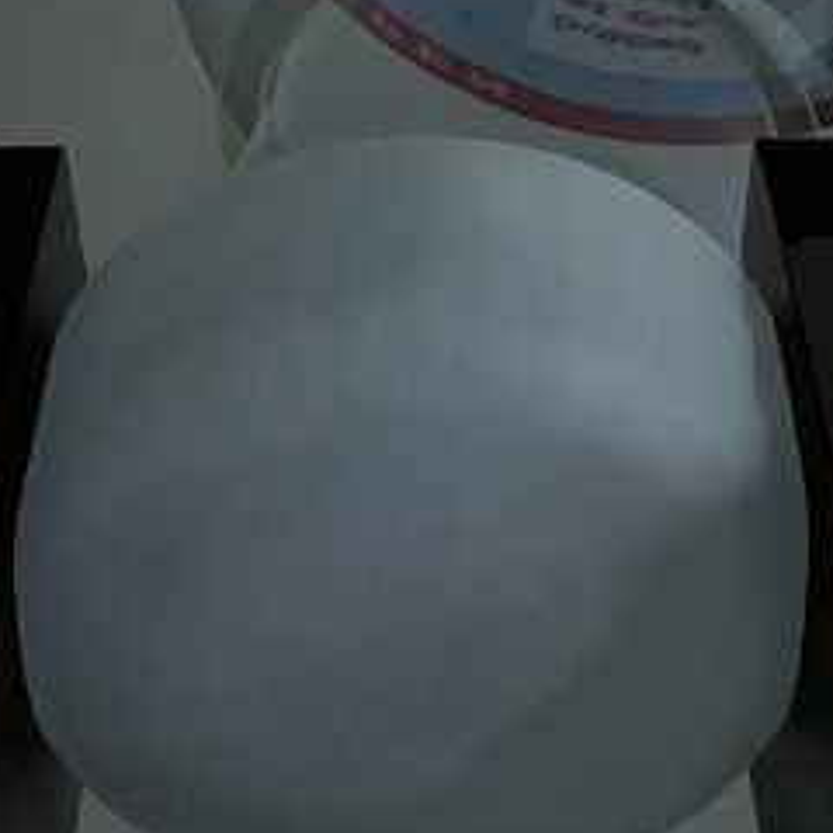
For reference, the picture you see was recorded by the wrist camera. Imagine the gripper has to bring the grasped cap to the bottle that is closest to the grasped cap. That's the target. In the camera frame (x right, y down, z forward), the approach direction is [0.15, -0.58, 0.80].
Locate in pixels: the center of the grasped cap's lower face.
(423, 433)
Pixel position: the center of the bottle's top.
(466, 321)
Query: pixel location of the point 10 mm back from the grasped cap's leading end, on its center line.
(421, 636)
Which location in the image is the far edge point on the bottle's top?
(408, 498)
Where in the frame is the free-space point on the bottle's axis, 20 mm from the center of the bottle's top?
(333, 727)
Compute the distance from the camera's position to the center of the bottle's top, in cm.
7.7 cm
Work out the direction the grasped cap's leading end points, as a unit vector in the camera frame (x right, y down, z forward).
[-0.07, -0.57, 0.82]
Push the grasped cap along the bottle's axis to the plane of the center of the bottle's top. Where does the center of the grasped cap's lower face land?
(459, 327)
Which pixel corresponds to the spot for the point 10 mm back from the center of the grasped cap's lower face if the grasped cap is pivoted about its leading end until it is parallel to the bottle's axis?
(355, 640)
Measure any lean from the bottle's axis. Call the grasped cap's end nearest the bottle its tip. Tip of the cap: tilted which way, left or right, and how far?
12° to the left
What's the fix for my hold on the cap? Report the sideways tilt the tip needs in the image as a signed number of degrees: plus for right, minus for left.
12°
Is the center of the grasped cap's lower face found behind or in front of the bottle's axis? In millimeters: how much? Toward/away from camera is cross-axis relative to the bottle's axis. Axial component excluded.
0 mm
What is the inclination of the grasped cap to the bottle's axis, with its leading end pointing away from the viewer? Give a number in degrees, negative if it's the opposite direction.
5
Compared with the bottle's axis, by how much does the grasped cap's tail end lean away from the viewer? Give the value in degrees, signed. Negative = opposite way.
-5
